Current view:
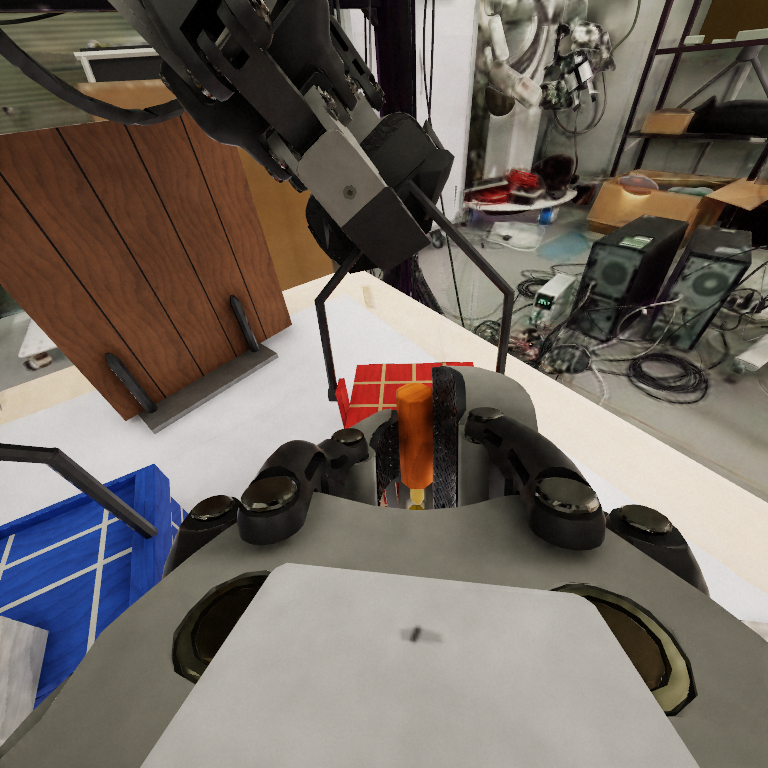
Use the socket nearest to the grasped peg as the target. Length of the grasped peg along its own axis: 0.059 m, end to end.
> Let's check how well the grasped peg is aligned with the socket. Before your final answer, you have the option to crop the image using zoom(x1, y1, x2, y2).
zoom(360, 430, 460, 530)
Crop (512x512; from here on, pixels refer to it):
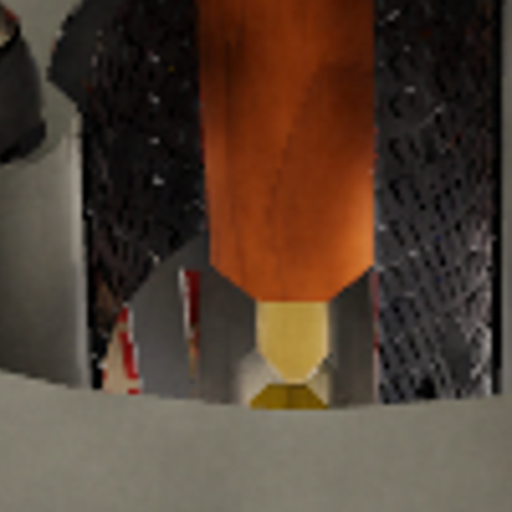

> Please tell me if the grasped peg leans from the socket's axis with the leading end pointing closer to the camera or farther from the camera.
closer

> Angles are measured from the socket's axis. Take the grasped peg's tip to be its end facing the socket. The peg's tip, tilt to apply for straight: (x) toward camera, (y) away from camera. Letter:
y
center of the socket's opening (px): x=286, y=387
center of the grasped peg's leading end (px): x=294, y=370
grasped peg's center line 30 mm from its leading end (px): x=287, y=112
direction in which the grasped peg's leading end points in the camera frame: [0.07, 0.85, 0.51]
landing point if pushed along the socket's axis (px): x=294, y=381
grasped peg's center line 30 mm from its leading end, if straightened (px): x=288, y=173
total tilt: 12 degrees
